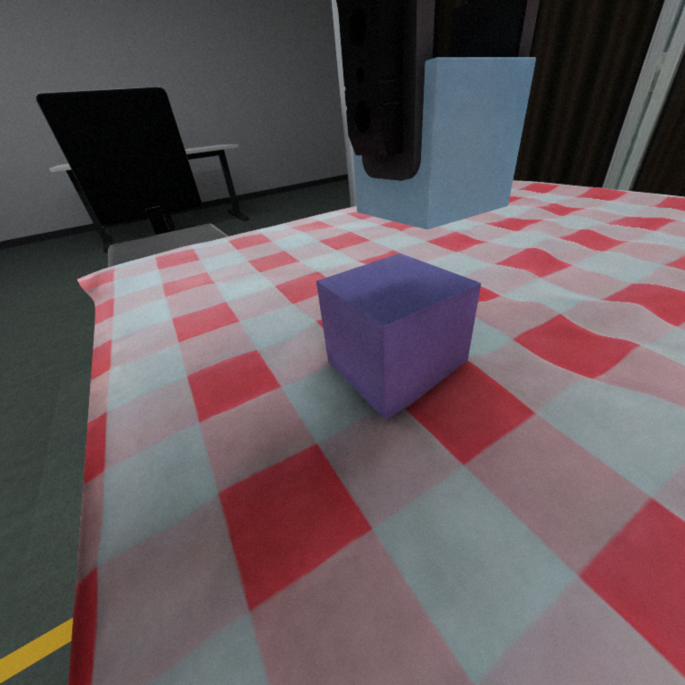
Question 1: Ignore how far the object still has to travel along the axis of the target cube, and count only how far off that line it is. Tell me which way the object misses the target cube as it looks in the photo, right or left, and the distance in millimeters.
Right, 12.2 millimeters
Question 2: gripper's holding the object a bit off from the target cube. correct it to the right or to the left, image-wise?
to the left
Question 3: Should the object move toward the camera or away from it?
away
